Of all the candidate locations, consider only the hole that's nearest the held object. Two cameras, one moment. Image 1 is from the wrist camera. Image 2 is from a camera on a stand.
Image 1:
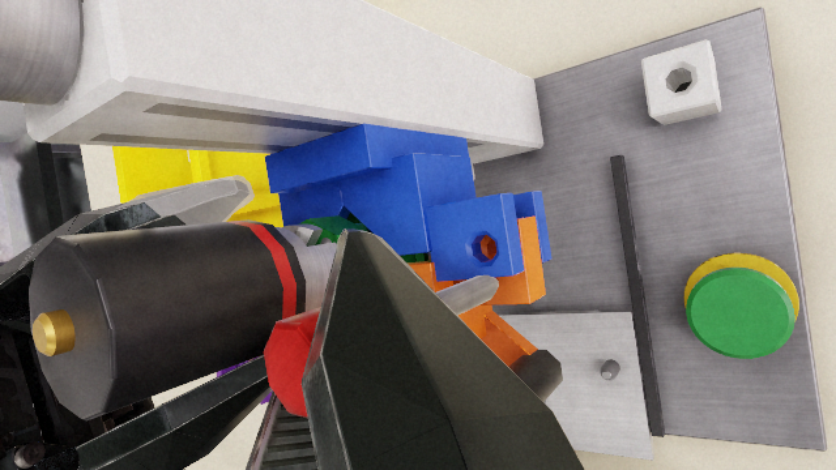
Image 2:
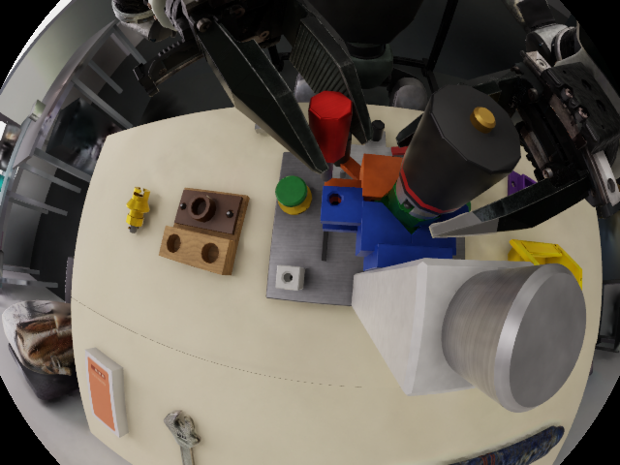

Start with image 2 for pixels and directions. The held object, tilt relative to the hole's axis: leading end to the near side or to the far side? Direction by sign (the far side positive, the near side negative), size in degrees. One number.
-1

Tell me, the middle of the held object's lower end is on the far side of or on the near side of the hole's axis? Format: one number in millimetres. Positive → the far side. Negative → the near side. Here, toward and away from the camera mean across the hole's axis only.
9

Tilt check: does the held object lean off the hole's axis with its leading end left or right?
left

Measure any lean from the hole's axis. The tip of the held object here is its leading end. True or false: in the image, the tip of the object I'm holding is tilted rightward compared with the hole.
False
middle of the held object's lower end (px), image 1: (494, 282)
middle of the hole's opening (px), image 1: (482, 249)
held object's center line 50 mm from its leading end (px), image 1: (353, 345)
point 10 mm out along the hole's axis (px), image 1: (464, 253)
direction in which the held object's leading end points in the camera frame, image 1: [0.61, -0.14, 0.78]
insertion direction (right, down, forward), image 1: [0.56, -0.10, 0.82]
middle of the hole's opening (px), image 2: (335, 198)
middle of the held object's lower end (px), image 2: (325, 180)
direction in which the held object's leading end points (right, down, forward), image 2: [0.03, 0.22, 0.98]
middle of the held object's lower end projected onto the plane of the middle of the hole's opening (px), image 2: (326, 185)
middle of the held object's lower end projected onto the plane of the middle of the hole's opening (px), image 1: (506, 277)
